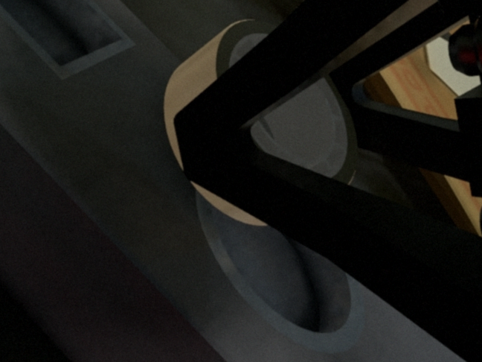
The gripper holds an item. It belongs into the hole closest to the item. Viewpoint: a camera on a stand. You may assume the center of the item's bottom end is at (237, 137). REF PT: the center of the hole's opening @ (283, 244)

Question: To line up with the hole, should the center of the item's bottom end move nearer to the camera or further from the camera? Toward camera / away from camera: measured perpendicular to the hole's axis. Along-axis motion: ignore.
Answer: further
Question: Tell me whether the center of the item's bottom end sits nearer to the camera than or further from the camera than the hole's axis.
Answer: nearer
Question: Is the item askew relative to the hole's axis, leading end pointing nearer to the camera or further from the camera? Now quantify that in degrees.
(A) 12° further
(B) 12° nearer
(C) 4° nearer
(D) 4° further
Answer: A
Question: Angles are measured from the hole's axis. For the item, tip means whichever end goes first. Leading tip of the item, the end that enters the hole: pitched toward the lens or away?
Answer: Away
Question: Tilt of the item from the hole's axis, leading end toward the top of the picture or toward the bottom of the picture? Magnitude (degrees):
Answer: up, 10°
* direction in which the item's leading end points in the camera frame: [-0.59, 0.45, 0.67]
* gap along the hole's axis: 0.0103 m
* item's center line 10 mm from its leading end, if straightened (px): (266, 109)
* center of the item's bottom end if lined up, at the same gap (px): (314, 220)
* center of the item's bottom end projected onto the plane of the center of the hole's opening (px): (208, 164)
